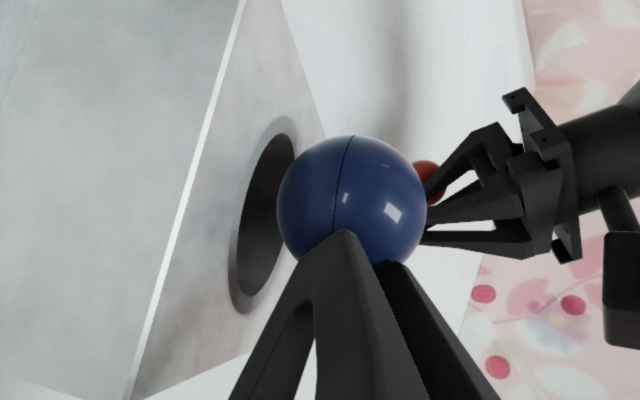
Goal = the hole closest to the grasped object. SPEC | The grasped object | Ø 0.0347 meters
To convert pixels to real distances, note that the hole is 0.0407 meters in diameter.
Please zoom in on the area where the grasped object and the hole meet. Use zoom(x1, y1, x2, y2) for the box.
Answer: zoom(120, 30, 430, 340)
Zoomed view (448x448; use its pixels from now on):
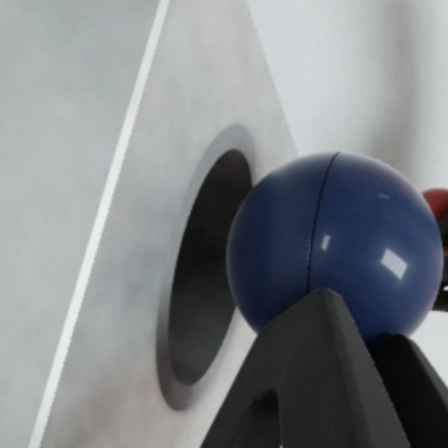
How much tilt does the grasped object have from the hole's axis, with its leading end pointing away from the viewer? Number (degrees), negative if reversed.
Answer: 5
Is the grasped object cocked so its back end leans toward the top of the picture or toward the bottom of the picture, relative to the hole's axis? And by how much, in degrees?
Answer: up, 5°
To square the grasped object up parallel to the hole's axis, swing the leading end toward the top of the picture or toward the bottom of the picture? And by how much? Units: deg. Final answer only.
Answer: up, 5°
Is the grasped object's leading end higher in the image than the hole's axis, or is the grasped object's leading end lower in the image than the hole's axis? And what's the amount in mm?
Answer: higher, 4 mm
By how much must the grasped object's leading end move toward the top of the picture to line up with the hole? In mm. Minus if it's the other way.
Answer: -4
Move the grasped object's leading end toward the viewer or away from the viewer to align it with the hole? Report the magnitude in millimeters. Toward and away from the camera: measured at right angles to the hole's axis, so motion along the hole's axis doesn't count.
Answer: 0 mm
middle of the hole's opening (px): (217, 267)
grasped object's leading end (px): (233, 247)
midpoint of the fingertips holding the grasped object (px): (337, 332)
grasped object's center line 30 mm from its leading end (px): (411, 267)
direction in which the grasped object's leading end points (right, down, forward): [-0.96, -0.10, 0.26]
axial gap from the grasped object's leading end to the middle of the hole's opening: 2 mm
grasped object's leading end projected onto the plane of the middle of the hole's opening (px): (221, 245)
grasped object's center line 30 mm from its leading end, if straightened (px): (409, 283)
